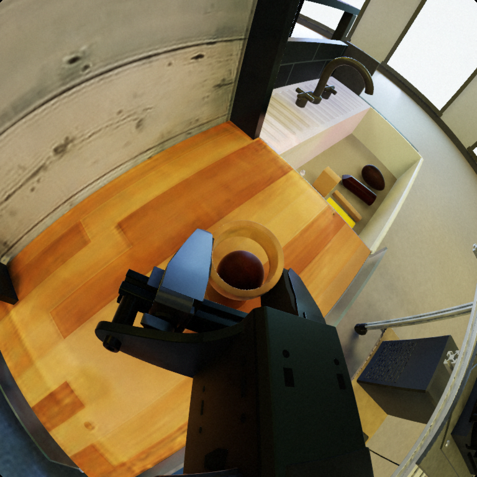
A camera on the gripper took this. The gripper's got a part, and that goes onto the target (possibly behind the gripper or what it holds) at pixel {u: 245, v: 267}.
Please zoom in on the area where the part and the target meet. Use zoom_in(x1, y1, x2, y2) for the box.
zoom_in(200, 220, 310, 330)
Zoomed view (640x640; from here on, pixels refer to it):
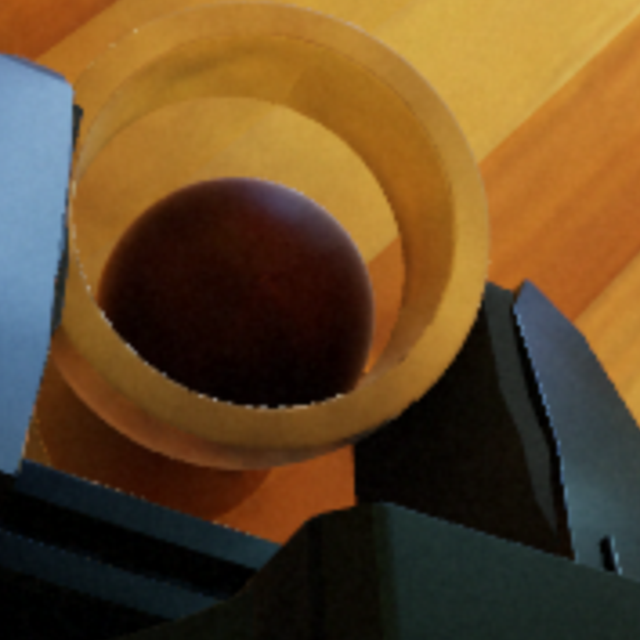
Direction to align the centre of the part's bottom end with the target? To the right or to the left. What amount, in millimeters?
4 mm right
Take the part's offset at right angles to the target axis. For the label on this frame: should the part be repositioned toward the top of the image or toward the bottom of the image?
Bottom
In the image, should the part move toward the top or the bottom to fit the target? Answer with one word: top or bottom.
bottom
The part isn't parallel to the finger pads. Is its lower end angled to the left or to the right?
right
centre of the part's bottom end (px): (235, 259)
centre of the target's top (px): (266, 278)
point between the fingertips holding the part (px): (237, 242)
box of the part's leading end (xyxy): [23, 63, 436, 470]
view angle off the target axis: 19°
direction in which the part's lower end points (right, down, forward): [-0.17, 0.36, 0.92]
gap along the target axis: 3 mm
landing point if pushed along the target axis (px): (230, 267)
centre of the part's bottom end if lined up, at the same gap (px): (272, 271)
